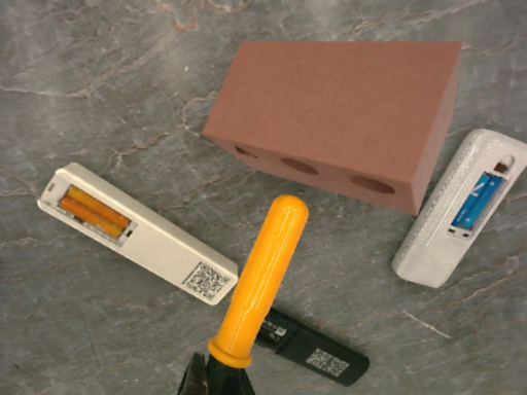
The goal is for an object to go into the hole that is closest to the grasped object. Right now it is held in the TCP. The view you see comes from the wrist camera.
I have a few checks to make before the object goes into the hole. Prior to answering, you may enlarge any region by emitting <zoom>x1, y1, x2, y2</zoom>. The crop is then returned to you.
<zoom>190, 120, 420, 350</zoom>
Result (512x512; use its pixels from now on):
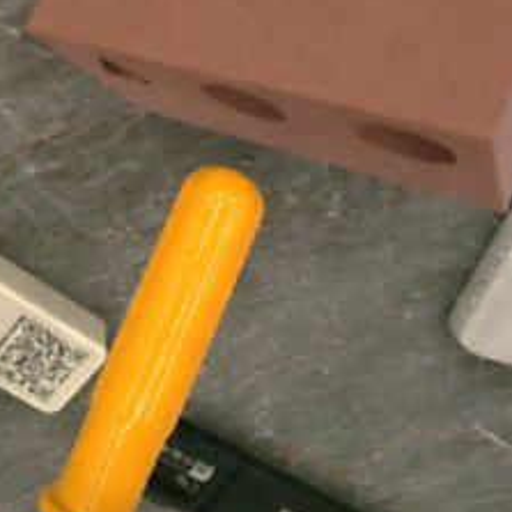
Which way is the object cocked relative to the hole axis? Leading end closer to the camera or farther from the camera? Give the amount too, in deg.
1 deg farther
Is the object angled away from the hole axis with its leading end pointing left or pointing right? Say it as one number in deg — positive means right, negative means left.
2
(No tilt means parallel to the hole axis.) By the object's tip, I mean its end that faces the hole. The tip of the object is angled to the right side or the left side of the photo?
It is angled to the right side.
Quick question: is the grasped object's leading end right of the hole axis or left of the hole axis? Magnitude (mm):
3 mm right
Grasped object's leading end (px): (234, 171)
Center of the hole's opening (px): (243, 102)
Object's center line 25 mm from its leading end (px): (184, 288)
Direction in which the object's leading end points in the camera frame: [0.40, -0.91, 0.10]
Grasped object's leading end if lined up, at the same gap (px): (218, 163)
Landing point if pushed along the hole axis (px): (258, 111)
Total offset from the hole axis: 4 mm
